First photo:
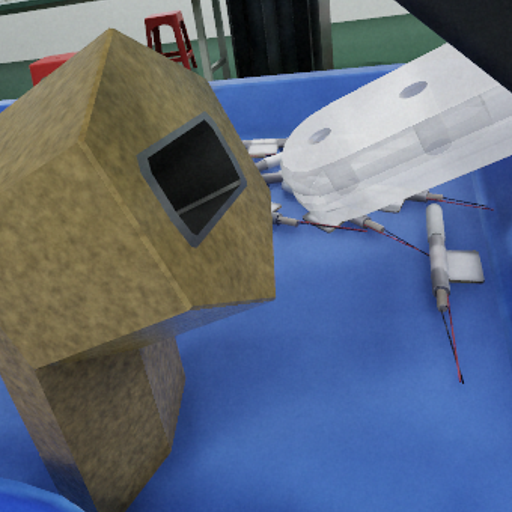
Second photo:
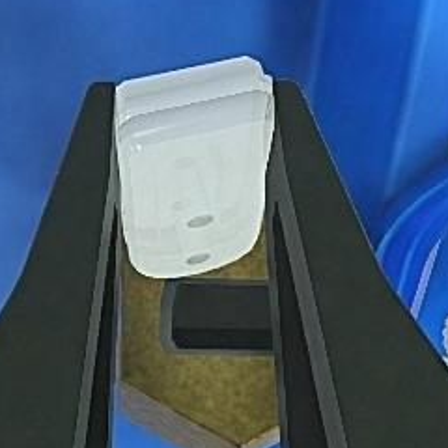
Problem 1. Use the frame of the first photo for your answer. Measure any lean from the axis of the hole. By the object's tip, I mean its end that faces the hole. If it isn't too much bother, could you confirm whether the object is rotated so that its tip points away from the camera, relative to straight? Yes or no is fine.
No

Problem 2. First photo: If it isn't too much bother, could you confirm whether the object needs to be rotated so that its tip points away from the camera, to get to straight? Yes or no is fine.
Yes

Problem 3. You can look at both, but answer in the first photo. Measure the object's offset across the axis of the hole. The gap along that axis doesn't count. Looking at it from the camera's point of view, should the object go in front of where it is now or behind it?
front

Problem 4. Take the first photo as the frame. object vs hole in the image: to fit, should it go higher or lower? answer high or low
high

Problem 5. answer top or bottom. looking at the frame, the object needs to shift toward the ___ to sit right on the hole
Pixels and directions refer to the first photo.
top

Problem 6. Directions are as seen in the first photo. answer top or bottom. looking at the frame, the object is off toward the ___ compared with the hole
bottom
